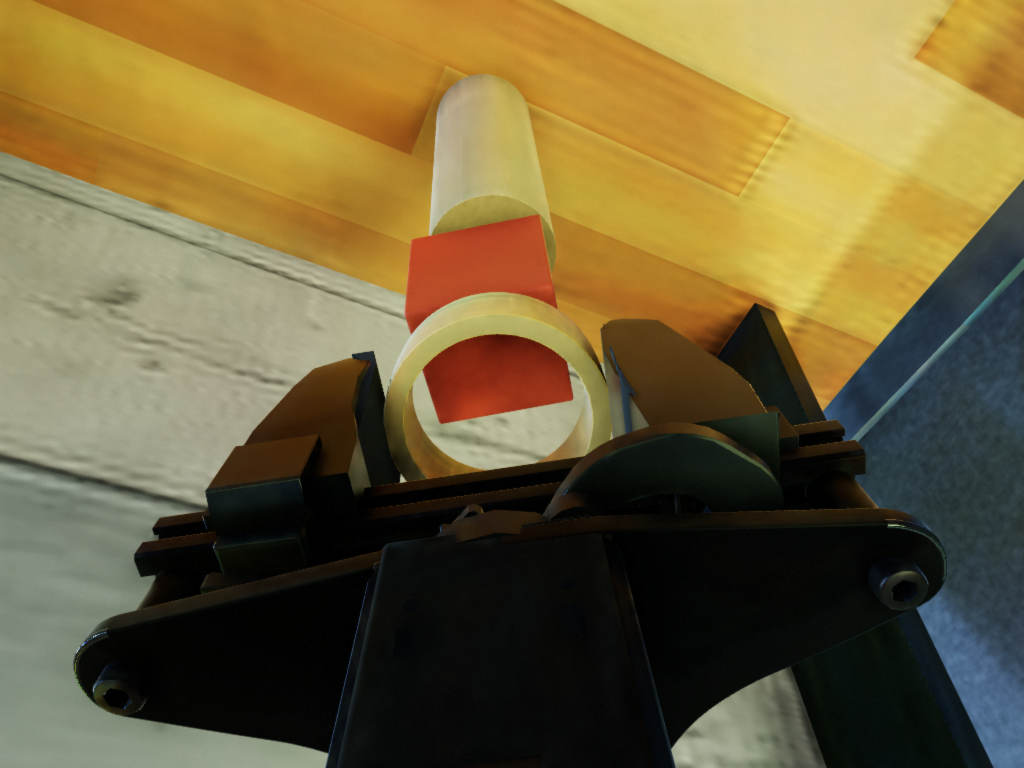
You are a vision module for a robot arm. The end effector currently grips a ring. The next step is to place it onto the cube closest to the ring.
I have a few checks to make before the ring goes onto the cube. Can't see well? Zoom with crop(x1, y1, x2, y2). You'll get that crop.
crop(350, 230, 640, 520)
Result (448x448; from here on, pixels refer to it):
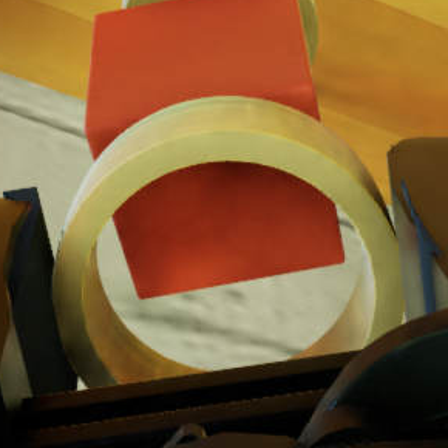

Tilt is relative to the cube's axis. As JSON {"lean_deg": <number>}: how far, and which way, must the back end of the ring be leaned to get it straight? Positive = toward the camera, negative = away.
{"lean_deg": -16.5}

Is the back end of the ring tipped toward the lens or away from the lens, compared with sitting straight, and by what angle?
Toward the lens, 16.5°

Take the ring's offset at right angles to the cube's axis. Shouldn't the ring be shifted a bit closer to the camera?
Yes

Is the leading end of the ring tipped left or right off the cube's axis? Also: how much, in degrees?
1.4° right
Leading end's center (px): (229, 252)
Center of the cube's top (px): (220, 200)
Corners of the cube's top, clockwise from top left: (80, 127), (315, 83), (347, 266), (137, 304)
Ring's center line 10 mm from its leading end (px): (229, 283)
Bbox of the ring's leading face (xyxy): [67, 94, 390, 396]
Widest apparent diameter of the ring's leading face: 324 px
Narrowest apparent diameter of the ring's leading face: 300 px
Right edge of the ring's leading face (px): (390, 244)
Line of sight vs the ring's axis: 21.6°
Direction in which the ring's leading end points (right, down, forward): [-0.02, -0.36, 0.93]
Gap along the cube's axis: 8 mm
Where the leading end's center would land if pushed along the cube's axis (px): (226, 214)
